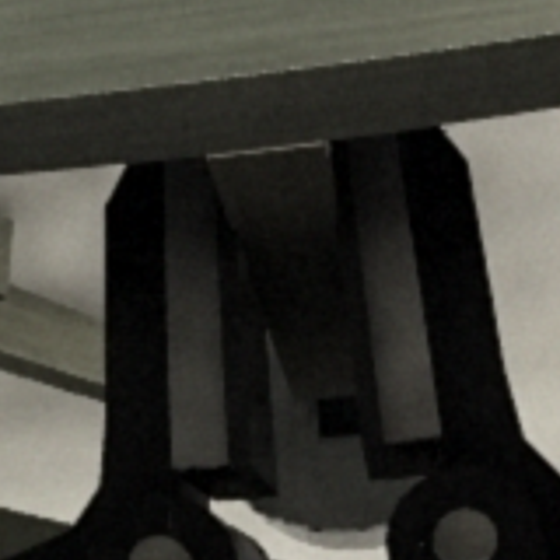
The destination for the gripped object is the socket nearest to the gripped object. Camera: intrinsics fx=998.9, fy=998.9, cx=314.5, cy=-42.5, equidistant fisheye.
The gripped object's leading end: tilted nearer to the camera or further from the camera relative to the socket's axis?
nearer

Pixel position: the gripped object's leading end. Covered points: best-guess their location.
[326, 342]

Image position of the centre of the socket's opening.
[340, 381]

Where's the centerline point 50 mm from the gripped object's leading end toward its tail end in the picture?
[275, 134]

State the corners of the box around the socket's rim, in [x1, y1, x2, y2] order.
[301, 324, 381, 439]

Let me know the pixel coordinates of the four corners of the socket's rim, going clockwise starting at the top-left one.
[301, 331], [371, 324], [381, 432], [308, 439]

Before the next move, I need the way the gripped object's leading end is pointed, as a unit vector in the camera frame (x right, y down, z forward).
[0.10, 0.70, 0.71]

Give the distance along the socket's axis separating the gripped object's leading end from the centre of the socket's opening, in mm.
22.2 mm

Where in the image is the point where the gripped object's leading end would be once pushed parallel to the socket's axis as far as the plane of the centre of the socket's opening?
[339, 385]

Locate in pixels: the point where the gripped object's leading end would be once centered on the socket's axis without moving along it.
[327, 337]

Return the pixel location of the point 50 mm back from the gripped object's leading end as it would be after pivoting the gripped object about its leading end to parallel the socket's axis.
[274, 172]
